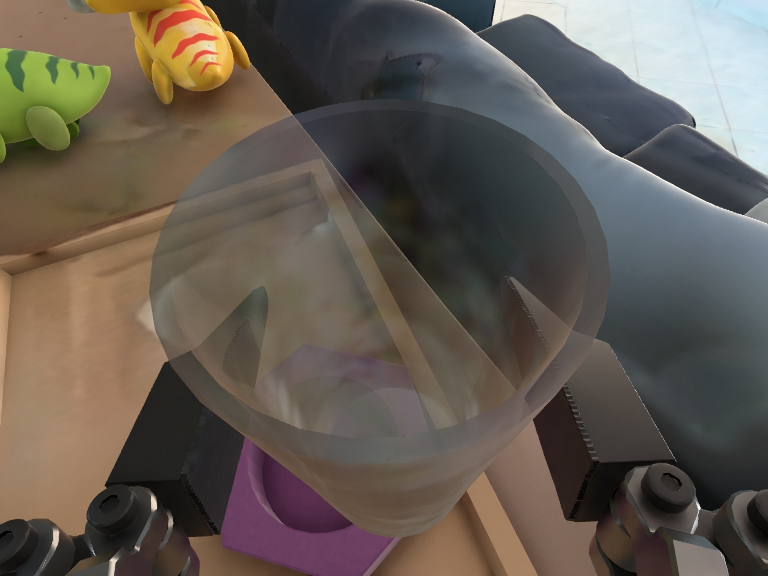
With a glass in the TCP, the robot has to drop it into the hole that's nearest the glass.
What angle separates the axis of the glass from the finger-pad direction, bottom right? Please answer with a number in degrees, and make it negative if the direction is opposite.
0
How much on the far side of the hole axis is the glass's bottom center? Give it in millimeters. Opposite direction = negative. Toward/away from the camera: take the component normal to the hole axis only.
-13.1
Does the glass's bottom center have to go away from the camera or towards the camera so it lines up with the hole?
away
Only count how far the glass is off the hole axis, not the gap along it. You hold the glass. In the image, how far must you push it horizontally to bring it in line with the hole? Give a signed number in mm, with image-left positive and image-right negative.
+27.2 mm
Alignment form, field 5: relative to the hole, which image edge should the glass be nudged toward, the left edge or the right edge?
Left edge
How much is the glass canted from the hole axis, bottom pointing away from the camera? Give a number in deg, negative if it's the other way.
1
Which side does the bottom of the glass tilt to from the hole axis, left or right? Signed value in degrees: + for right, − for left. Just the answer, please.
1
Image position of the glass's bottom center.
(394, 455)
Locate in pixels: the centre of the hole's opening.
(324, 446)
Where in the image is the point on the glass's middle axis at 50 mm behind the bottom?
(391, 416)
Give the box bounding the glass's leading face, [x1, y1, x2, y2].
[322, 386, 467, 537]
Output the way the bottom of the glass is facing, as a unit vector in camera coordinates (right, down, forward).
[0.04, 0.56, 0.83]
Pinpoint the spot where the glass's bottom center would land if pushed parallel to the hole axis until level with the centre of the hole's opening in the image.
(394, 457)
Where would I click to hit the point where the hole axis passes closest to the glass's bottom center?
(323, 444)
